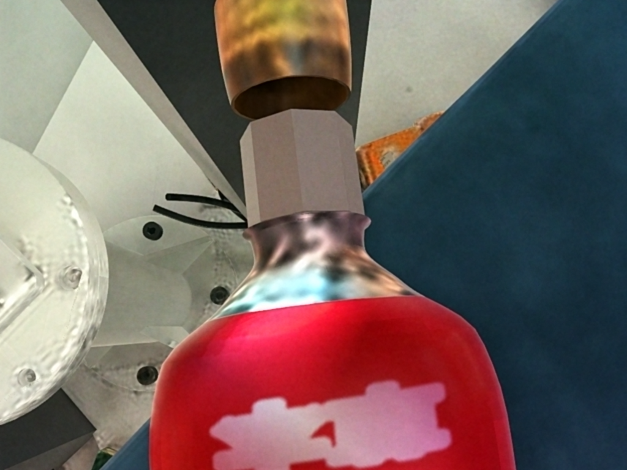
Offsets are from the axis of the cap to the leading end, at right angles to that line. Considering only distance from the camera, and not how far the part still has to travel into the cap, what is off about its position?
It is too close to the camera

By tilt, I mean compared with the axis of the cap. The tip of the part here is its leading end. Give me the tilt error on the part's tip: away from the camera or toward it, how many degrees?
Away from the camera, 4°
